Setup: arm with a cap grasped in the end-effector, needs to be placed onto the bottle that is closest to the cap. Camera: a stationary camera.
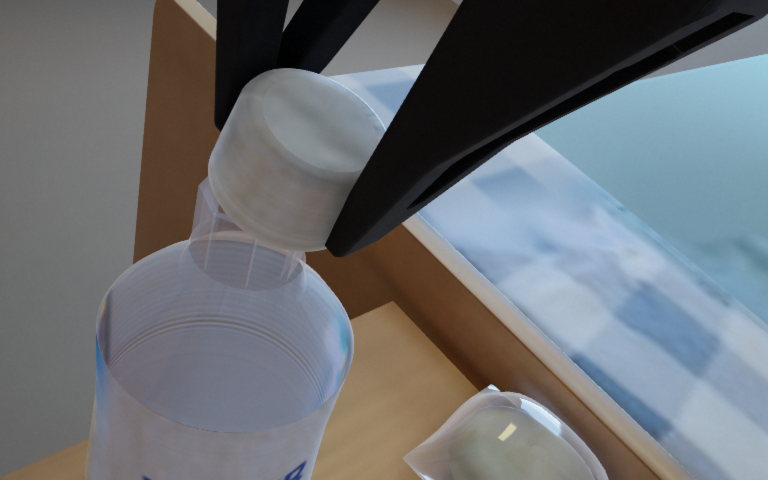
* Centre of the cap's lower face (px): [281, 194]
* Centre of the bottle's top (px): [258, 195]
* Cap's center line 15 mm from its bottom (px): [312, 140]
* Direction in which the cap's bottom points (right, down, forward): [-0.46, 0.57, 0.68]
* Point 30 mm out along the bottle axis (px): [286, 64]
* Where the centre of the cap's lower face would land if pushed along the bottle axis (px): [273, 228]
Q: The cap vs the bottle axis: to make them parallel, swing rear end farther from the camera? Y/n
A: Yes
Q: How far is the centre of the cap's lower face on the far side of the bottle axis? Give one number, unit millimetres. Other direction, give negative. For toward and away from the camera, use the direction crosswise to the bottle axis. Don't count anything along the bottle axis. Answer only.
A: -9.4
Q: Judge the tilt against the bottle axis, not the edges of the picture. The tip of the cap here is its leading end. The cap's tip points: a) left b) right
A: a
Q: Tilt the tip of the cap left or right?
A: Right
